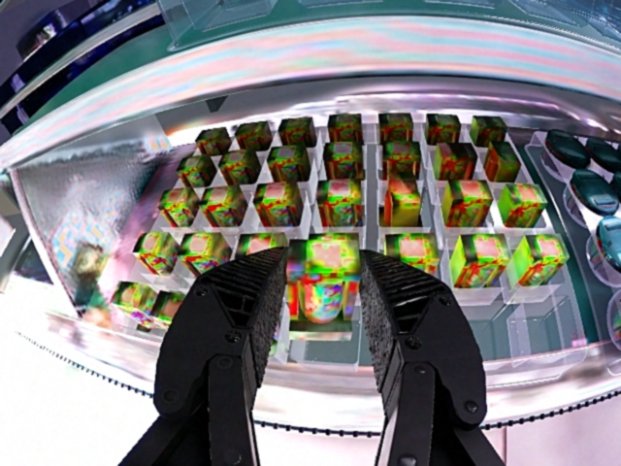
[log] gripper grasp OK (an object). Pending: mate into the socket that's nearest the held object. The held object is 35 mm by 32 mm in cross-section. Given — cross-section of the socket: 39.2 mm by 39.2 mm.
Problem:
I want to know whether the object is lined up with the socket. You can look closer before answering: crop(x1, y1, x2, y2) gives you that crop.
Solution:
crop(240, 200, 440, 400)
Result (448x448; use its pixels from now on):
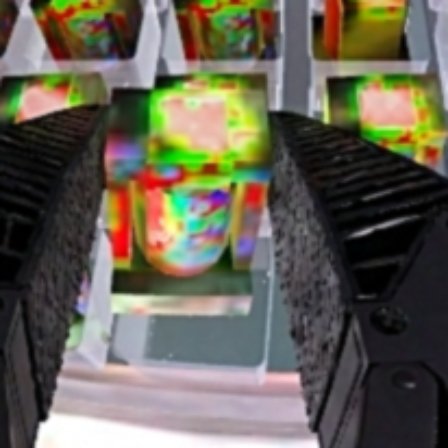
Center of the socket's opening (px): [195, 290]
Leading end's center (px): [179, 263]
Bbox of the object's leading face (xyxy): [126, 214, 232, 316]
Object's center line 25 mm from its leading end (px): [183, 205]
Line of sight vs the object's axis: 32 degrees
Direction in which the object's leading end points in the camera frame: [-0.01, 0.75, 0.66]
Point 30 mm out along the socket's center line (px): [179, 247]
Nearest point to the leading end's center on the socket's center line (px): [191, 280]
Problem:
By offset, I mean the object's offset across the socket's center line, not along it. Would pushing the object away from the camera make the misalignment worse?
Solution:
Yes
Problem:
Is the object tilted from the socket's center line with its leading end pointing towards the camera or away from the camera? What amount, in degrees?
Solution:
7 degrees towards
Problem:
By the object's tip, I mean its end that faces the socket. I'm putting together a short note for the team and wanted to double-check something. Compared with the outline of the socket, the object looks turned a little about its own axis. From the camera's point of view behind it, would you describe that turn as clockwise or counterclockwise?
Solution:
Counterclockwise
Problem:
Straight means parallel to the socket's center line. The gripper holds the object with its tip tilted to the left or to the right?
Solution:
The tip is tilted to the left.
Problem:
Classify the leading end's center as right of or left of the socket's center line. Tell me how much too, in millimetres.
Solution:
1.3 mm left
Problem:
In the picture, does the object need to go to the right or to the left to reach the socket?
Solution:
It needs to go to the right.
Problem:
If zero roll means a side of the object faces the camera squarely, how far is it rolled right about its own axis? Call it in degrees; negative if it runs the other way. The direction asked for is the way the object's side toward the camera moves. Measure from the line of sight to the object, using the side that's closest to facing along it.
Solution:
3
